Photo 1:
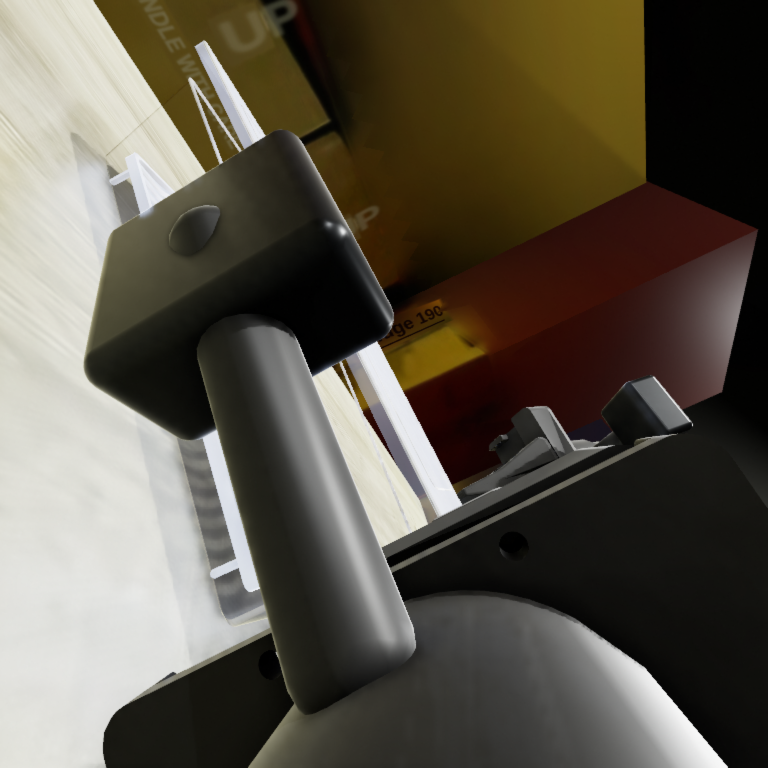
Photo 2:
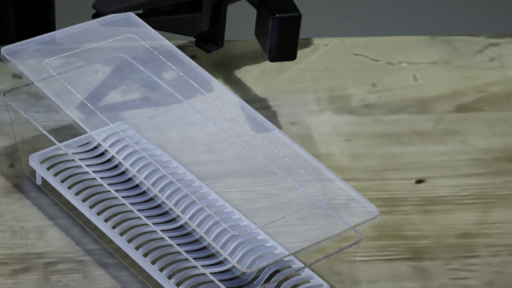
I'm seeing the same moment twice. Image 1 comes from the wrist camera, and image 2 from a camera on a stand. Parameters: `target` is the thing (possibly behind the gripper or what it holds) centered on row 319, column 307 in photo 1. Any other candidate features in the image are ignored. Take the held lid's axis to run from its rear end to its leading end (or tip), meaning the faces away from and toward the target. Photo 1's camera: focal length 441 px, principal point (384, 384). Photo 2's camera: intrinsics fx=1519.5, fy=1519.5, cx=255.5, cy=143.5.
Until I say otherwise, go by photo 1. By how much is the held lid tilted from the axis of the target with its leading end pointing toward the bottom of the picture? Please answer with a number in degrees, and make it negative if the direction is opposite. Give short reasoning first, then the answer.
Leading end at (335, 300)
10 mm back along its center line: (351, 291)
If it were straight, that would be at (351, 292)
The difference has a component of 1.1 px toward the top of the picture
At about 1.93 px/mm, that's 1.1 / 1.93 = 0.6 mm
Its rear end leans asin(0.6 / 10) = 3° that way, so its leading end points toward the bottom of the picture
Answer: +3

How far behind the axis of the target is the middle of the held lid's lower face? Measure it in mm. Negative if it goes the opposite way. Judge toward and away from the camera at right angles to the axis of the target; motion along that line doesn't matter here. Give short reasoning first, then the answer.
Photo 1: leading end at (335, 300), target at (307, 319)
Photo 2: leading end at (179, 133), target at (172, 161)
Let g be the gap along the axis, d the offset away from photo 1's camera, and s the offset downward in photo 1
s ≈ -2.2 mm
In photo 1 it looks 17.8 mm out along the axis: 0.98 g + 0.17 d = 17.8
In photo 2 it looks 18.5 mm out along the axis: 0.82 g - 0.52 d + 0.23 s = 18.5
Solving: g = 19.2 mm, d = -6.2 mm
Answer: -6.2

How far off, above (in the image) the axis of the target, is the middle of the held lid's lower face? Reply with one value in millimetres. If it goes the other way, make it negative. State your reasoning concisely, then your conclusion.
Leading end at (335, 300), target at (307, 319)
Gap along the axis ≈ 19.1 mm
Pushed straight on, it lands at (303, 316)
Its miss has a component of 4.1 px toward the top of the picture
Scale that way ≈ 1.88 px/mm
Offset = 4.1 / 1.88 = 2.2 mm
Answer: +2.2
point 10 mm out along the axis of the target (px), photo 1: (323, 311)
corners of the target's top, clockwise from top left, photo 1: (186, 70), (273, 197), (422, 558), (383, 594)
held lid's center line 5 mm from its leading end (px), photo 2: (180, 127)
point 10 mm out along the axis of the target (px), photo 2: (172, 148)
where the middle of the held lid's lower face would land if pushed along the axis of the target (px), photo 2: (179, 157)

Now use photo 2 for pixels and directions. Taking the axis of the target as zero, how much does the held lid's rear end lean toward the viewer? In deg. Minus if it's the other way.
+1

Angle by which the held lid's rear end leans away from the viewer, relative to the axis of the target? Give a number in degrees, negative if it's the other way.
-1
